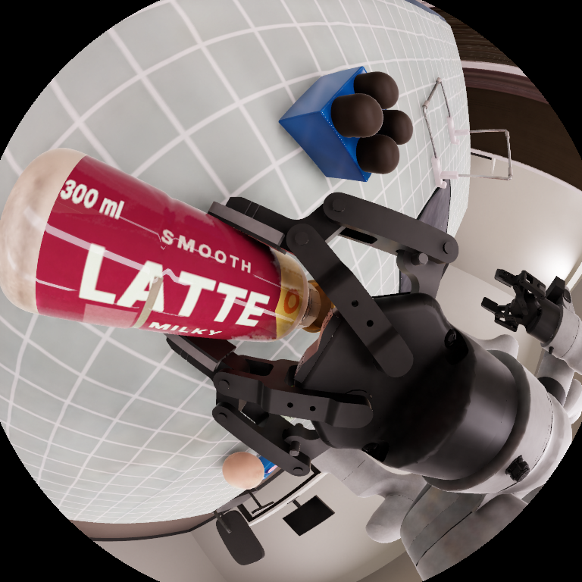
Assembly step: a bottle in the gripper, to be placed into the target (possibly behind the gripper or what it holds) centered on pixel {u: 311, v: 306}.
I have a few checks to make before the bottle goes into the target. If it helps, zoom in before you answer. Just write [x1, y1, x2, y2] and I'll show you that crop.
[130, 110, 390, 370]
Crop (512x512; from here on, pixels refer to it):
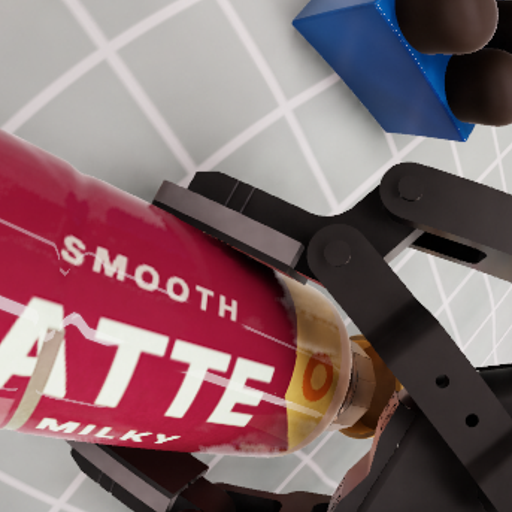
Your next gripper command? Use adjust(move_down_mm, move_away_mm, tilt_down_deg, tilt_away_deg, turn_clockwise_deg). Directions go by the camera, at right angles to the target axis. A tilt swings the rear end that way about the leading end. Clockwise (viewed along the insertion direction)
adjust(0.8, -3.0, 8, 11, 0)
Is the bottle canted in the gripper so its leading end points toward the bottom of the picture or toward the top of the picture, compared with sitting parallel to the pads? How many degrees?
0 degrees
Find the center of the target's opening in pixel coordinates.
(357, 386)
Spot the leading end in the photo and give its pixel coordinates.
(334, 384)
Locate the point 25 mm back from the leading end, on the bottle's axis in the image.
(294, 373)
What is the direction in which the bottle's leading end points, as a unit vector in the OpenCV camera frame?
[0.56, 0.20, 0.80]
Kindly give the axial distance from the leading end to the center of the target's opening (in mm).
10.0
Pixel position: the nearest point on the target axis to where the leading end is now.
(340, 386)
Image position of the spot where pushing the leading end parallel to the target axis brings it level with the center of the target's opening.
(351, 384)
